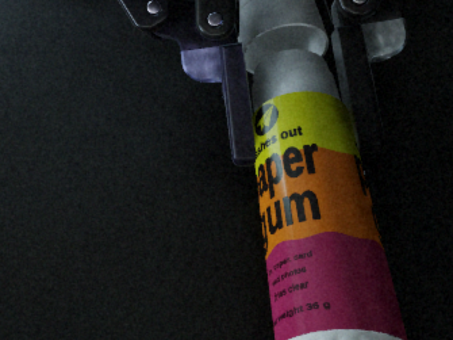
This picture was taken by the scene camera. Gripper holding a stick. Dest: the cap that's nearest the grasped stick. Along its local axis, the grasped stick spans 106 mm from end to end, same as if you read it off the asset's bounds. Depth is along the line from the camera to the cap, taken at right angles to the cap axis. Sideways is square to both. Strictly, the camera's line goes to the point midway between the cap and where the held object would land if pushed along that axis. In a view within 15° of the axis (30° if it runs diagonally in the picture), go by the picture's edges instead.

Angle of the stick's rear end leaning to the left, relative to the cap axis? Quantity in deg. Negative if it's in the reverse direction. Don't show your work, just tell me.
+4
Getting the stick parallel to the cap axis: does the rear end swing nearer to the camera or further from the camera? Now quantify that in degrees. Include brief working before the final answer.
If it were straight, the stick would be seen about 55° from end-on
It's seen about 49° from end-on
Its rear end leans 55 - 49 = 6° nearer to the camera, so its leading end points further from the camera
Answer: further, 6°
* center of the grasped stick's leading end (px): (290, 73)
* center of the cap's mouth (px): (284, 52)
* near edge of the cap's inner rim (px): (277, 27)
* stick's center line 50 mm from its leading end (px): (314, 205)
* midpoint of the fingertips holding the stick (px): (303, 155)
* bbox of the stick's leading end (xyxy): [253, 48, 328, 96]
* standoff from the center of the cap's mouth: 9.6 mm
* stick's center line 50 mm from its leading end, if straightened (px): (331, 211)
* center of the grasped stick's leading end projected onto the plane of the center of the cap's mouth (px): (283, 51)
